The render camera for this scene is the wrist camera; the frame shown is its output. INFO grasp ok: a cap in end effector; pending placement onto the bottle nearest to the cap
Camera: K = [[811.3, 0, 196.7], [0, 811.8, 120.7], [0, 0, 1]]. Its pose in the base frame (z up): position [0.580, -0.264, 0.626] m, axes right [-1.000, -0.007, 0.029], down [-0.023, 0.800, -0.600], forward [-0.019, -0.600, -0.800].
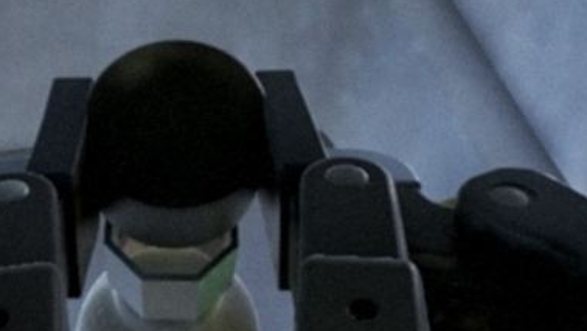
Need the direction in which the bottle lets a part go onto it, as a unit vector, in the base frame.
[0.00, 0.00, -1.00]
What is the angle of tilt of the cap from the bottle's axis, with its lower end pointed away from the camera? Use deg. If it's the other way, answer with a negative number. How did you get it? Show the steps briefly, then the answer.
If it were straight, the cap would be seen about 33° from end-on
It's seen about 26° from end-on
Its top leans 33 - 26 = 7° towards the camera, so its lower end points away from the camera
Final answer: +7
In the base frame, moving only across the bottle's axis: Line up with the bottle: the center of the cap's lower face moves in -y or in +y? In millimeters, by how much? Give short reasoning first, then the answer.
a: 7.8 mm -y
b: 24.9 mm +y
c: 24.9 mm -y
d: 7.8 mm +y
Move right ≈ -0.5 mm, along [-1.00, -0.02, 0.00]
Move away from the camera ≈ -7.8 mm, along [0.02, -1.00, 0.00]
y: -0.5 × -0.02 + -7.8 × -1.0 = 7.8 mm
Final answer: d
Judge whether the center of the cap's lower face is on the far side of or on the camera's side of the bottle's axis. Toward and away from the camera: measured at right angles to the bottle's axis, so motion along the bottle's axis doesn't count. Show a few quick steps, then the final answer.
Lower end at (174, 169), bottle at (171, 219)
Gap along the axis ≈ 4.7 mm
Pushed straight on, it lands at (174, 183)
Its miss has a component of 36.9 px away from the camera
Scale that way ≈ 4.71 px/mm
Offset = 36.9 / 4.71 = 7.8 mm
Final answer: far side
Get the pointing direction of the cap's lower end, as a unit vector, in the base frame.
[0.00, -0.13, -0.99]
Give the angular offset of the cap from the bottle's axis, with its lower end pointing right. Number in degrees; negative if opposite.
0
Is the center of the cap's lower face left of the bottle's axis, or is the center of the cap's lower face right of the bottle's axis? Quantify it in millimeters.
right, 0.5 mm
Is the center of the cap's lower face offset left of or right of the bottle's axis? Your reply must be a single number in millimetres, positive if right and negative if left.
+0.5
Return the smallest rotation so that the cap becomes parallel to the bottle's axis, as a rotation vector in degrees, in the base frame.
[7, 0, 0]
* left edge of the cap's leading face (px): (88, 168)
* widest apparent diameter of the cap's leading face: 170 px
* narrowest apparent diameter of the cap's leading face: 154 px
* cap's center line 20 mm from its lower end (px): (175, 113)
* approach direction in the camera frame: [-0.03, 0.60, 0.80]
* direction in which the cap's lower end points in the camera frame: [-0.03, 0.49, 0.87]
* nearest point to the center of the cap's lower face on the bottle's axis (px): (172, 206)
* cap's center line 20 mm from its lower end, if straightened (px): (175, 100)
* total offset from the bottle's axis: 7.9 mm
